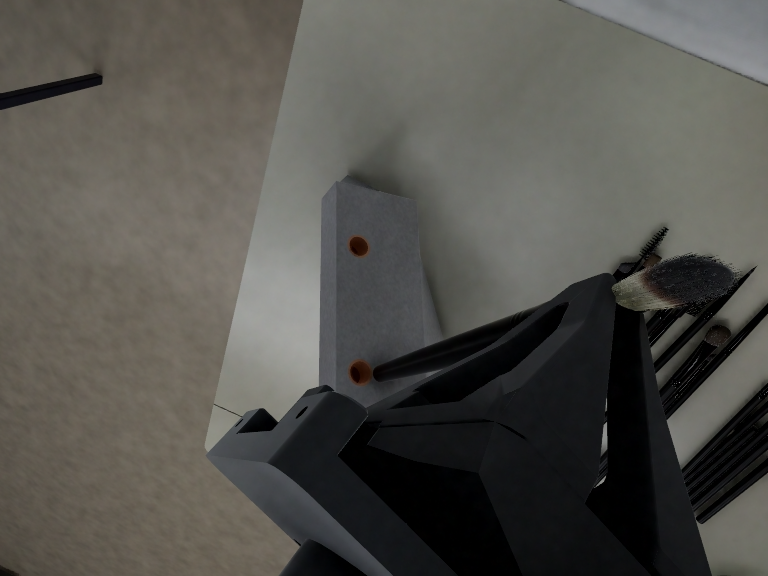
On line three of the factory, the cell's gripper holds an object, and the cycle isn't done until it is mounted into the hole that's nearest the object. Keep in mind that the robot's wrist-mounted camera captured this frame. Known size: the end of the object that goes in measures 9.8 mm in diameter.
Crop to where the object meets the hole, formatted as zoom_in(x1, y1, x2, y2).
zoom_in(320, 320, 420, 420)
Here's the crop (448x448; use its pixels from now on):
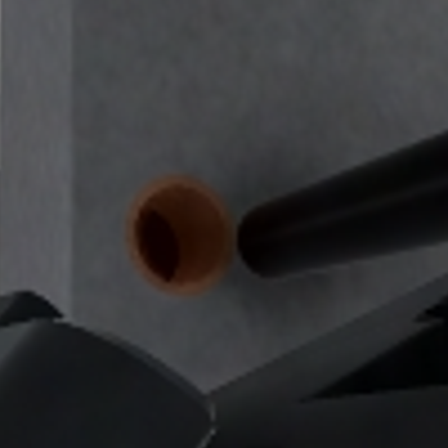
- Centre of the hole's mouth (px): (180, 234)
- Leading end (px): (267, 242)
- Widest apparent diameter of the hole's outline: 100 px
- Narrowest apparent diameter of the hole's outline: 88 px
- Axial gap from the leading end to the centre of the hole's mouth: 1.5 mm
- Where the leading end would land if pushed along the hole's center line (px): (261, 244)
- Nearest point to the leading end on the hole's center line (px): (186, 232)
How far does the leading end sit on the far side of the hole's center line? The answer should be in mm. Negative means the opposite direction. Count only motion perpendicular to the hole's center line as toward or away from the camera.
9.8
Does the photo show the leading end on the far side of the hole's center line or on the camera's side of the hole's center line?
Far side
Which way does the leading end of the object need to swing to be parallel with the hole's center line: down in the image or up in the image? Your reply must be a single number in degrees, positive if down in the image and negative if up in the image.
1
